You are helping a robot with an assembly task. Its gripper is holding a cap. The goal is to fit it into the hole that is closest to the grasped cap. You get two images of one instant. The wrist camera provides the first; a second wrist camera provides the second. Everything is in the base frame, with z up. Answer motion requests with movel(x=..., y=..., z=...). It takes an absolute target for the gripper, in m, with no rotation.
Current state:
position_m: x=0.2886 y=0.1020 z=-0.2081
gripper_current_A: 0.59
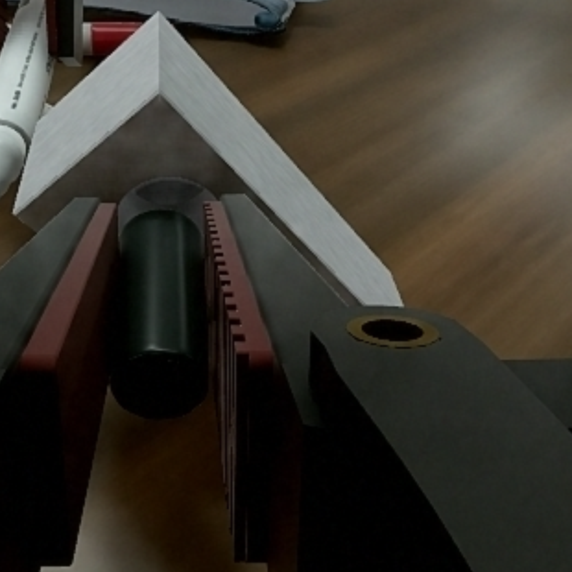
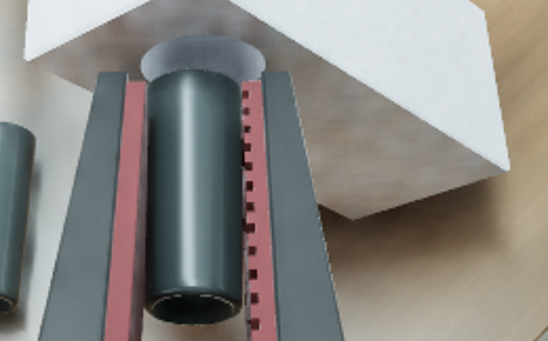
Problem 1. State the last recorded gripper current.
0.59 A

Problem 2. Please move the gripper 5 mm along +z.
movel(x=0.2886, y=0.1020, z=-0.2031)
